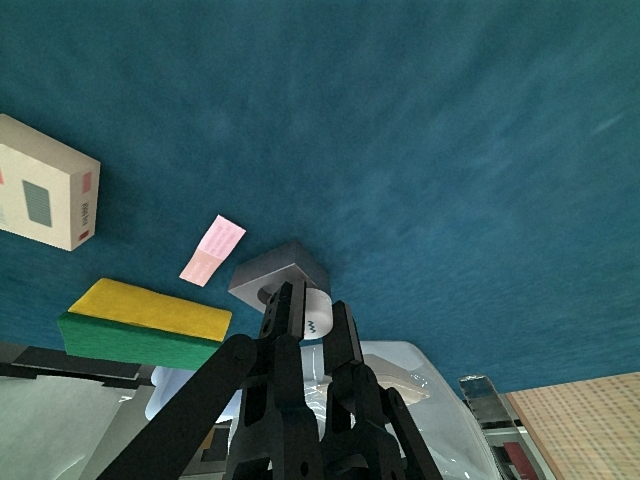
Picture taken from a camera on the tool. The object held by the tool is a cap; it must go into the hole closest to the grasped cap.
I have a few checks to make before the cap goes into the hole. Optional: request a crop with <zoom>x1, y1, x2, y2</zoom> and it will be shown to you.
<zoom>240, 210, 410, 380</zoom>
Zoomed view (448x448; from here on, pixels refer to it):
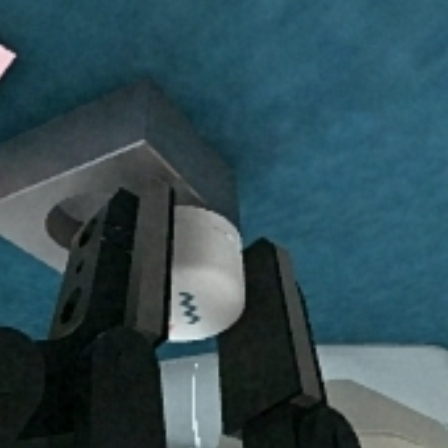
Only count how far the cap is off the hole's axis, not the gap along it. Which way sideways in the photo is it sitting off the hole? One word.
right
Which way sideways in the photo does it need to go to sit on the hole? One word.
left
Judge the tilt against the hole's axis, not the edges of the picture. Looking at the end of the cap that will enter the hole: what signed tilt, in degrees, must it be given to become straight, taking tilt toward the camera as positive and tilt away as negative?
7.0°
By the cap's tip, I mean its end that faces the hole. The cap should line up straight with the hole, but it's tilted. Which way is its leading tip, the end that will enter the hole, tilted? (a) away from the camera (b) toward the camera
a
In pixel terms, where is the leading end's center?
[181, 246]
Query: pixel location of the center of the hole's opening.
[109, 228]
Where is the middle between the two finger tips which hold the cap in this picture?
[196, 254]
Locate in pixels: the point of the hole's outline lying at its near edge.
[108, 191]
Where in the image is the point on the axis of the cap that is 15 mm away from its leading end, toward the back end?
[178, 302]
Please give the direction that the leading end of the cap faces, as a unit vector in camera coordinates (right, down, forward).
[-0.01, -0.56, 0.83]
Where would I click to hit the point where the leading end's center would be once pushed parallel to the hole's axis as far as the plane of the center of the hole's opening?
[181, 227]
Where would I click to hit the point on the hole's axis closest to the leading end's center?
[106, 248]
